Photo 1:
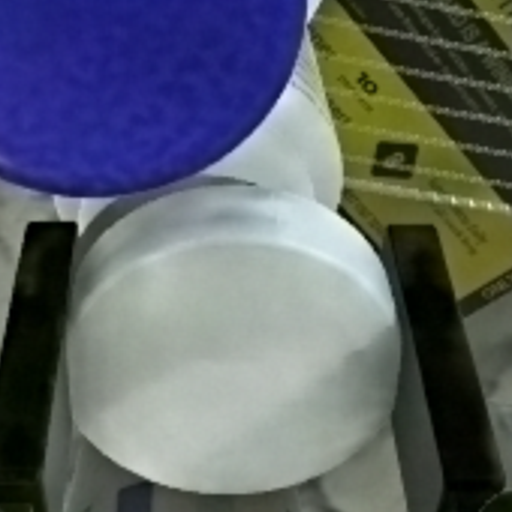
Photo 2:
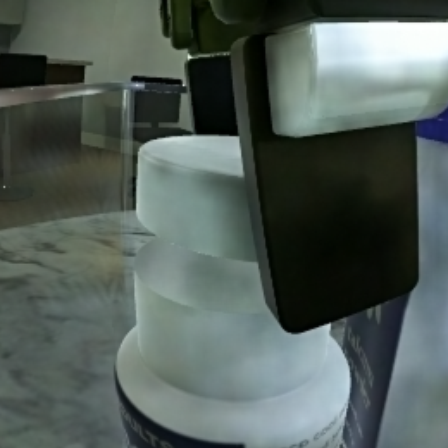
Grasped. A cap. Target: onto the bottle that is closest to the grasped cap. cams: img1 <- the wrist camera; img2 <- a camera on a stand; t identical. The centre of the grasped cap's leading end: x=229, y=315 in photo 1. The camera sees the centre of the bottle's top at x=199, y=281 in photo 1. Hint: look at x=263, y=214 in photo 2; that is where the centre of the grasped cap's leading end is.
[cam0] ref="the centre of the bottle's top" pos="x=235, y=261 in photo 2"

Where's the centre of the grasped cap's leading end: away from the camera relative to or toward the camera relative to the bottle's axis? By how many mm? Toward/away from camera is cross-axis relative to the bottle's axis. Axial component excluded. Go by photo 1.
Toward, 3.5 mm
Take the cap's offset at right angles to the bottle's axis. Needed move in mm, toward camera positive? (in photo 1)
-3.5 mm
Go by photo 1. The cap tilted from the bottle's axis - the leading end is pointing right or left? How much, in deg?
Right, 1 degree
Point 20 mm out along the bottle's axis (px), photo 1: x=201, y=383
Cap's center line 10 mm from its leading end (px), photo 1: x=232, y=369
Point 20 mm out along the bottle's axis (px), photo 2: x=241, y=162
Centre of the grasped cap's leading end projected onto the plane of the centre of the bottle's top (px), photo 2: x=259, y=269
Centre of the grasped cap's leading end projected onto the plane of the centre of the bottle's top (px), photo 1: x=226, y=262
